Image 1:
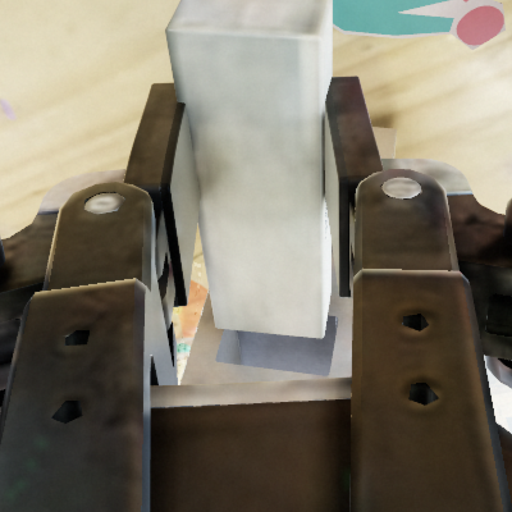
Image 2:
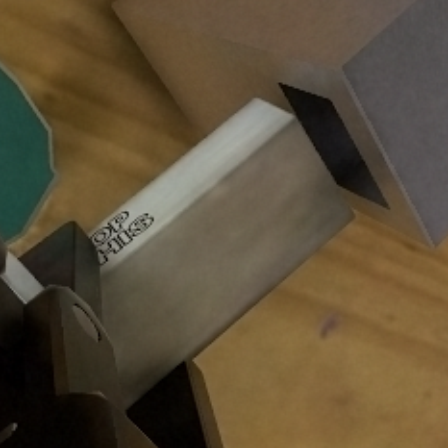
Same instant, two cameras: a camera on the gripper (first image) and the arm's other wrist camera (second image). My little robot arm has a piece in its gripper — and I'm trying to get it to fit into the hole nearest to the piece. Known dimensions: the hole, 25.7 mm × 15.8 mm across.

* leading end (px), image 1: (274, 308)
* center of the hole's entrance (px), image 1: (278, 338)
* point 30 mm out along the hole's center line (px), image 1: (269, 256)
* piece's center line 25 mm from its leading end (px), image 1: (268, 231)
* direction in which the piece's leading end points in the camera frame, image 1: [0.01, 0.71, 0.71]
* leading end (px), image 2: (307, 156)
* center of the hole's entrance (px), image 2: (334, 146)
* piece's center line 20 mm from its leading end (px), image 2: (222, 227)
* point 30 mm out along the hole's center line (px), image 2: (207, 263)
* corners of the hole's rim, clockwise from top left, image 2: (276, 81), (330, 99), (391, 211), (337, 185)
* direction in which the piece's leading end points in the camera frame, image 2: [0.76, -0.63, 0.18]
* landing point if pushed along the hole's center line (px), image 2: (319, 145)
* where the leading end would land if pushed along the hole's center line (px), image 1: (275, 316)

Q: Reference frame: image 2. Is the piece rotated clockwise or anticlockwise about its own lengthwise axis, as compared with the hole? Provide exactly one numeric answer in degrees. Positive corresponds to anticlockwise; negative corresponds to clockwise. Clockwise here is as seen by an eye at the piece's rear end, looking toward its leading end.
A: 2

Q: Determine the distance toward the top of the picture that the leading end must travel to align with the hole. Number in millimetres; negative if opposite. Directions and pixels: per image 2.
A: -2

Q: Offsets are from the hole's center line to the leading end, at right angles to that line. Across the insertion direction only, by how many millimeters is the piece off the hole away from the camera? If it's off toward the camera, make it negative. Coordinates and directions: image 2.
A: +6 mm

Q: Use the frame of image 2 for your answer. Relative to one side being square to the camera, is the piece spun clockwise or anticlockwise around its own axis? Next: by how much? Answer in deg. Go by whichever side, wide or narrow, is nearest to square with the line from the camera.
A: 33° clockwise

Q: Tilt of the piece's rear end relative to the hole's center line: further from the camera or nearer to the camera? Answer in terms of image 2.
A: further

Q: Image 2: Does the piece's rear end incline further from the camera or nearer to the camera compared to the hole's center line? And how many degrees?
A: 4° further

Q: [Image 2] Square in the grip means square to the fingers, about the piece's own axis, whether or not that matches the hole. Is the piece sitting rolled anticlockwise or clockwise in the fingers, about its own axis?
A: clockwise
